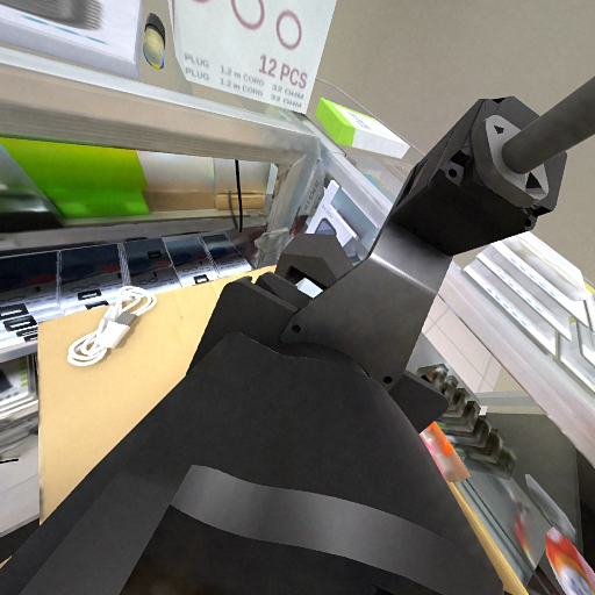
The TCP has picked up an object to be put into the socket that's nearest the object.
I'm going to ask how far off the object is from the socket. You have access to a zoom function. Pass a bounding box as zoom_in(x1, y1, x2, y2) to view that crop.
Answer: zoom_in(250, 200, 400, 350)
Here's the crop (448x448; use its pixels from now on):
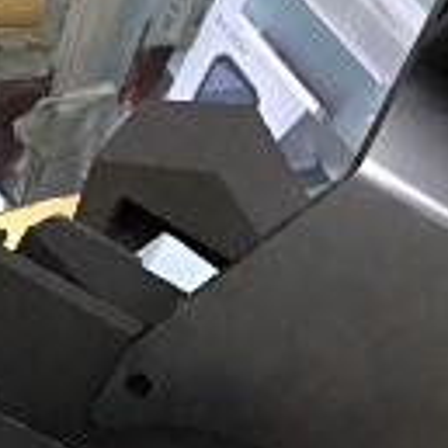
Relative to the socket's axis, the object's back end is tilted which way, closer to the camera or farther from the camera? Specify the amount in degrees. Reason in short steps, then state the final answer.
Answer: If it were straight, the object would be seen about 49° from end-on
It's seen about 59° from end-on
Its back end leans 59 - 49 = 10° farther from the camera, so its leading end points closer to the camera
Final answer: farther, 10°
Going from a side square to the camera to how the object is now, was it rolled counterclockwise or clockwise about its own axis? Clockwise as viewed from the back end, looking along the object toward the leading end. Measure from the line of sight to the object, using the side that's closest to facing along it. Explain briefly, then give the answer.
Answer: Across its leading end, its midline runs from (152, 240) to (244, 308)
Square to the camera, that would run from (145, 250) to (255, 301)
So it's rolled about 21° clockwise
Final answer: clockwise
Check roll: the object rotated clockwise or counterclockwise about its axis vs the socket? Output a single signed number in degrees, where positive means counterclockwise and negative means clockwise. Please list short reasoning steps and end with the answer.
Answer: Across its leading end, its midline runs from (152, 240) to (244, 308)
Matched to the socket, that would run from (147, 245) to (252, 304)
So it's rolled about 13° clockwise
Final answer: -13
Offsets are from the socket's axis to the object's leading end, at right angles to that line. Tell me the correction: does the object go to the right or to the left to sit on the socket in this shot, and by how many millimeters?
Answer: To the left, 14.9 millimeters
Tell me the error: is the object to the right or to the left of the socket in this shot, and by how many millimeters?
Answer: To the right, 14.9 millimeters
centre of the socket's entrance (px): (166, 253)
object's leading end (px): (199, 275)
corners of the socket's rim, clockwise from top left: (119, 193), (243, 266), (208, 306), (98, 241)
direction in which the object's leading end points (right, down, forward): [0.42, -0.79, 0.45]
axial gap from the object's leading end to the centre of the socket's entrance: 4.6 mm
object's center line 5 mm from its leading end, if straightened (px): (195, 284)
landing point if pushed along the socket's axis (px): (203, 267)
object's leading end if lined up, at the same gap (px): (162, 261)
